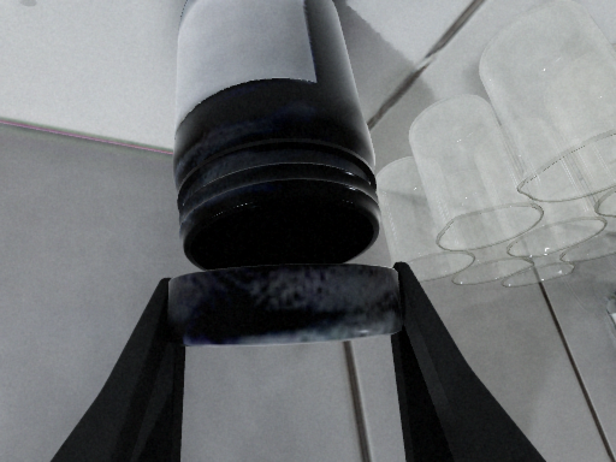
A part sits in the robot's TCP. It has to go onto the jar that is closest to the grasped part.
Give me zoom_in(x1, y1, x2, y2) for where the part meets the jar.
zoom_in(90, 110, 420, 440)
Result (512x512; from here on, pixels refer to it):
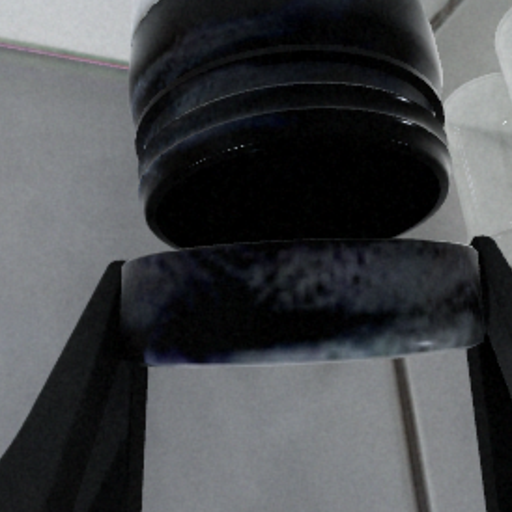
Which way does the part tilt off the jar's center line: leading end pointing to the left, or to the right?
Right
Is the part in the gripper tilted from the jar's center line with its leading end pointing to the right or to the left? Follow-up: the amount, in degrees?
Right, 4°
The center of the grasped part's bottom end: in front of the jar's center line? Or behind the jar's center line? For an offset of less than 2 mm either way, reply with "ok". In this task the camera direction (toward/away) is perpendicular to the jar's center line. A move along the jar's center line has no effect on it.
Behind
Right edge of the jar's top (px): [450, 198]
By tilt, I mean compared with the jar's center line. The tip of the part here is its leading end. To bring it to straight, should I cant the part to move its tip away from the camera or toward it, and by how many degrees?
Tip away from the camera, 14°
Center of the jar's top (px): [301, 215]
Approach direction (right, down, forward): [-0.13, -0.89, 0.43]
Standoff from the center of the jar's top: 8.0 mm
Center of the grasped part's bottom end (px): [302, 260]
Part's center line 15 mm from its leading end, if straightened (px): [311, 339]
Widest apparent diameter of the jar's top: 308 px
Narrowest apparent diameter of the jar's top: 126 px
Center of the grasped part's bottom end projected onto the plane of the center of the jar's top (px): [298, 222]
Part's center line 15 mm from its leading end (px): [305, 341]
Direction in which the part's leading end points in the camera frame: [-0.05, -0.98, 0.21]
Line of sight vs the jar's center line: 66°
